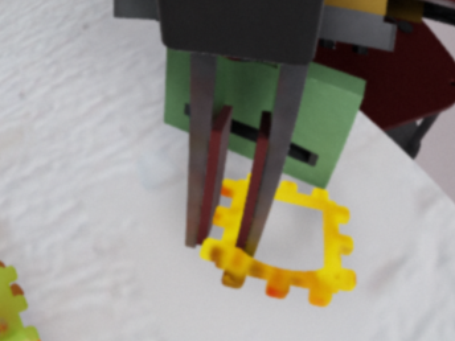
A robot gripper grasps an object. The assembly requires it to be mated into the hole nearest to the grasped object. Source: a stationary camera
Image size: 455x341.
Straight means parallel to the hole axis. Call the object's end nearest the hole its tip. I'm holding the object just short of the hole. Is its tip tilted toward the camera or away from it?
Away from the camera.
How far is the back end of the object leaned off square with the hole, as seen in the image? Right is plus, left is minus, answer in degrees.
15°
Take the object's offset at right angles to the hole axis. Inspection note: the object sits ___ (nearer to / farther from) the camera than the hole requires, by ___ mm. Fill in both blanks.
Farther from, 6 mm
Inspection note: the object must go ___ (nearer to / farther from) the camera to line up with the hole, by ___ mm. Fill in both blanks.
Nearer to, 6 mm
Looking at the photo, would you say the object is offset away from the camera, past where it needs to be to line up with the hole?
Yes
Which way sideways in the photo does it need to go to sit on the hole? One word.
left
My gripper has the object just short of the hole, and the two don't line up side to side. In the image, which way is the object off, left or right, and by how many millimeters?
Right, 26 mm
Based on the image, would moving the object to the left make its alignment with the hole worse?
No
